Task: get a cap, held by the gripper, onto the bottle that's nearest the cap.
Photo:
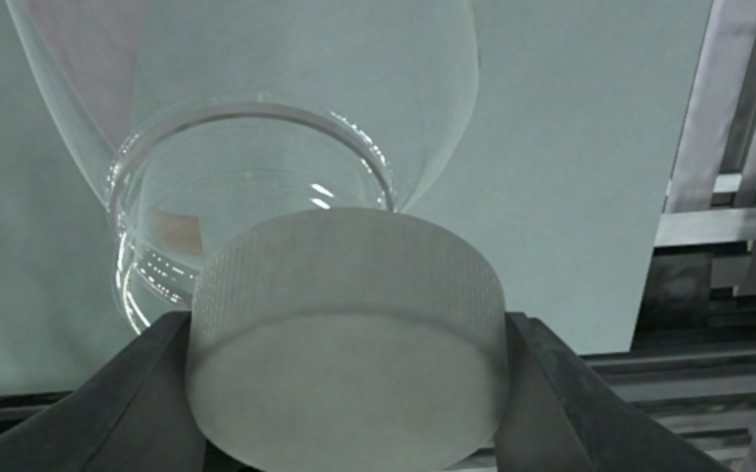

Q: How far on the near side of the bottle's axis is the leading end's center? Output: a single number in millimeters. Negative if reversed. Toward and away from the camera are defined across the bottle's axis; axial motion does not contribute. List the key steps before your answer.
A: Leading end at (349, 312), bottle at (253, 300)
Gap along the axis ≈ 4.8 mm
Pushed straight on, it lands at (347, 287)
Its miss has a component of 9.4 px to the near side
Scale that way ≈ 4.86 px/mm
Offset = 9.4 / 4.86 = 1.9 mm
Final answer: +1.9
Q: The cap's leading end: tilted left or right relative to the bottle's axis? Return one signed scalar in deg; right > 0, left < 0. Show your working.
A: Leading end at (349, 312)
10 mm back along its center line: (348, 371)
If it were straight, that would be at (354, 368)
The difference has a component of 5.8 px left
At about 7.55 px/mm, that's 5.8 / 7.55 = 0.8 mm
Its back end leans asin(0.8 / 10) = 5° that way, so its leading end points right
Final answer: +5
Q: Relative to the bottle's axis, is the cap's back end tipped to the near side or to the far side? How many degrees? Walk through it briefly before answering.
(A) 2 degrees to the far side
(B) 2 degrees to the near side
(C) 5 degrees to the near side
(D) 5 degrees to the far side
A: Leading end at (349, 312)
10 mm back along its center line: (348, 371)
If it were straight, that would be at (354, 368)
The difference has a component of 3.8 px to the far side
At about 4.8 px/mm, that's 3.8 / 4.8 = 0.8 mm
Its back end leans asin(0.8 / 10) = 5° that way, so its leading end points to the near side
Final answer: D
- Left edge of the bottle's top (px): (119, 306)
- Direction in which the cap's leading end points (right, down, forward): [0.00, -0.78, 0.62]
